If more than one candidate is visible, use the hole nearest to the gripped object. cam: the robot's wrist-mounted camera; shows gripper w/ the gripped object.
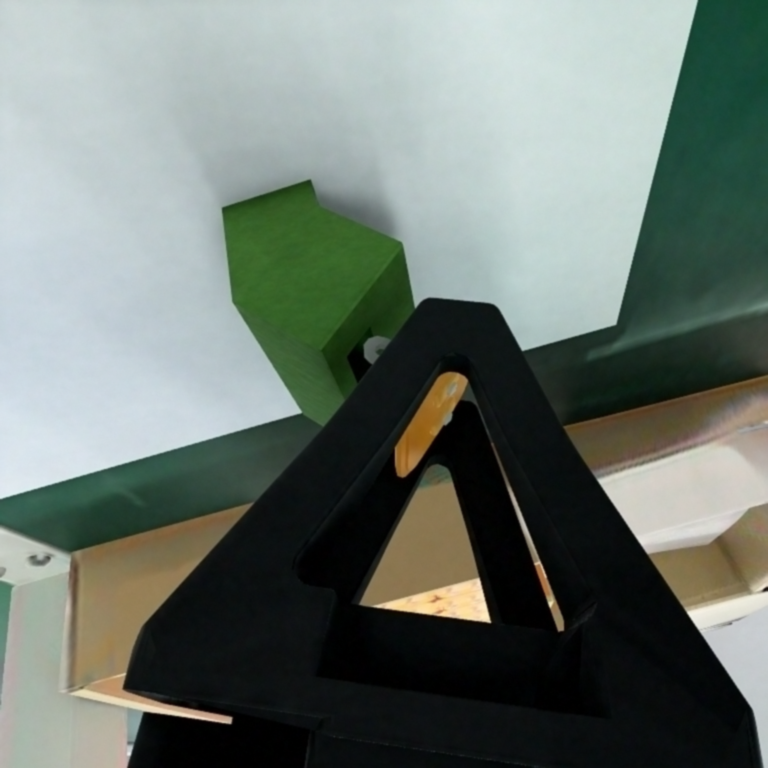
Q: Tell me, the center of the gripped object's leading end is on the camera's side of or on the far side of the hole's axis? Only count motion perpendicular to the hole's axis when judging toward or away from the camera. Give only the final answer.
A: camera's side
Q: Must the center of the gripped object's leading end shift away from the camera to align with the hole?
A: yes
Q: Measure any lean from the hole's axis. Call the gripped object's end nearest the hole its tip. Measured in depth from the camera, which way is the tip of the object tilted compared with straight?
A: Toward the camera
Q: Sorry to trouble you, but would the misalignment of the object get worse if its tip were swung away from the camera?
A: No
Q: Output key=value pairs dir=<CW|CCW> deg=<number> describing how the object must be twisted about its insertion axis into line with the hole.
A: dir=CCW deg=7.6
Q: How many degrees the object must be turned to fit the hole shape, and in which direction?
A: 7.6° counterclockwise
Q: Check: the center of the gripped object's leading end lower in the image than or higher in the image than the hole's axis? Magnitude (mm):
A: 0.2 mm higher
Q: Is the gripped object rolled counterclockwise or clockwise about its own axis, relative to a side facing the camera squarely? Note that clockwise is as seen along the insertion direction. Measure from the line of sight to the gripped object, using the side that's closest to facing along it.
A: clockwise
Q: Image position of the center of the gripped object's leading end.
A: x=367, y=360
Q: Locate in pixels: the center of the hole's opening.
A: x=365, y=360
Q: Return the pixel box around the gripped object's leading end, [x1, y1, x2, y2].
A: [358, 332, 374, 386]
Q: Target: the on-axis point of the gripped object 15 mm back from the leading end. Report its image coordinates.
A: x=427, y=392
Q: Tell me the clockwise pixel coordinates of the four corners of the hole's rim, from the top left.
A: x=370, y=326, x=381, y=363, x=360, y=392, x=346, y=356
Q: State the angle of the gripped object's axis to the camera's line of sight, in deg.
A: 70.3
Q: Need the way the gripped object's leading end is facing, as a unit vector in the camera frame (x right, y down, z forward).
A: [-0.84, -0.45, 0.30]
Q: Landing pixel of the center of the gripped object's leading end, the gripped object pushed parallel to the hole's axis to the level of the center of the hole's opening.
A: x=349, y=351
